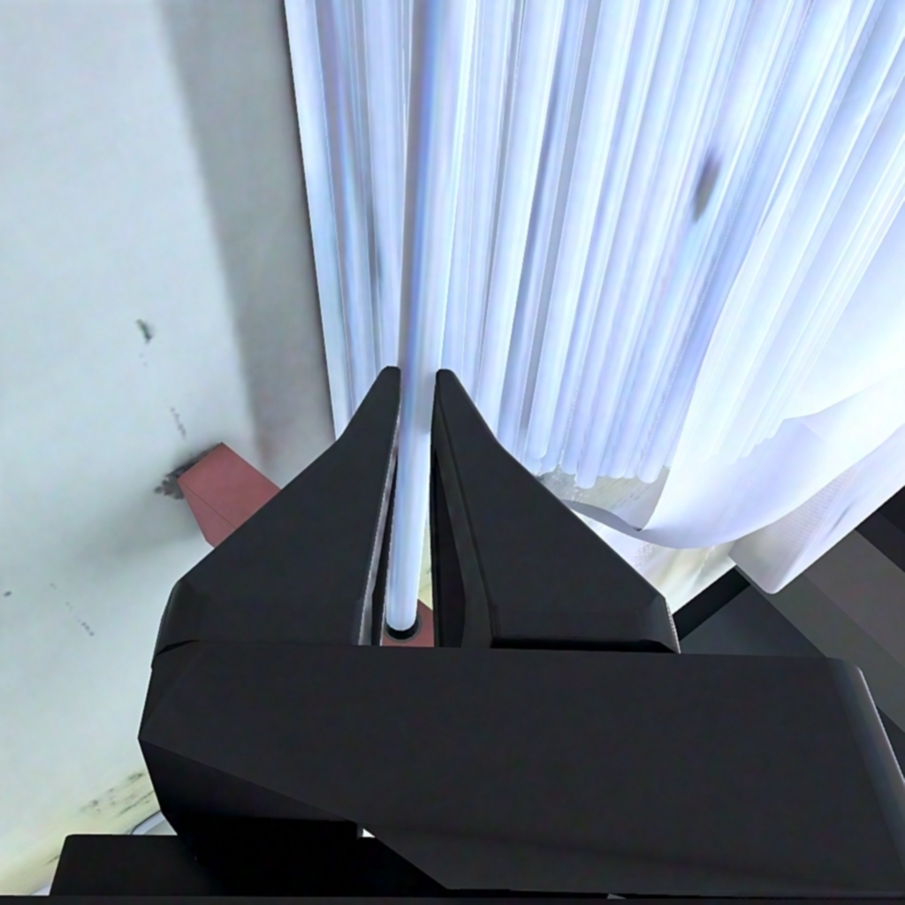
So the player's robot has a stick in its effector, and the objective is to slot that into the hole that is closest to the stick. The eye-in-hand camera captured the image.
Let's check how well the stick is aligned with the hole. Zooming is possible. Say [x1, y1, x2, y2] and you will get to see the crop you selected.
[350, 550, 450, 650]
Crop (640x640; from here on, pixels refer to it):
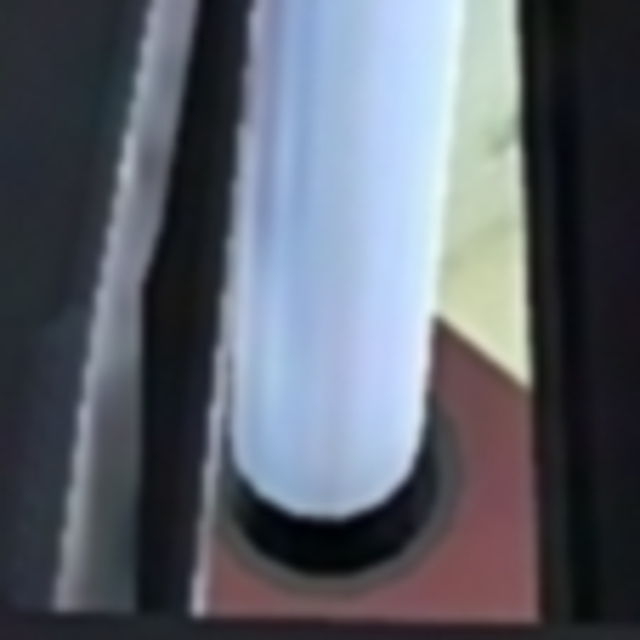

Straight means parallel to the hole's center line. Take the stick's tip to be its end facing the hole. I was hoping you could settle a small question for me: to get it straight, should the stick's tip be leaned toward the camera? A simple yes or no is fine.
No

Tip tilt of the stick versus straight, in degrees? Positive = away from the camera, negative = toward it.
-5°

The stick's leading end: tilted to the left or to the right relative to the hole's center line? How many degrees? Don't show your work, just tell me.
left, 5 degrees

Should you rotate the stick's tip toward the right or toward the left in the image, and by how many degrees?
Toward the right, 5°
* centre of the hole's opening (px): (332, 474)
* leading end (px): (324, 437)
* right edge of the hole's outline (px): (442, 461)
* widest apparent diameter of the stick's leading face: 189 px
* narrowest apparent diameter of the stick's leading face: 167 px
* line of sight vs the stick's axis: 29 degrees
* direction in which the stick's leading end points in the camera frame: [-0.08, 0.64, 0.77]
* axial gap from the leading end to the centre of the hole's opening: 3.4 mm
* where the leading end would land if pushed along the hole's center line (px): (328, 470)
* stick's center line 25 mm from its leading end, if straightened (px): (296, 162)
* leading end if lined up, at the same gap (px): (329, 441)
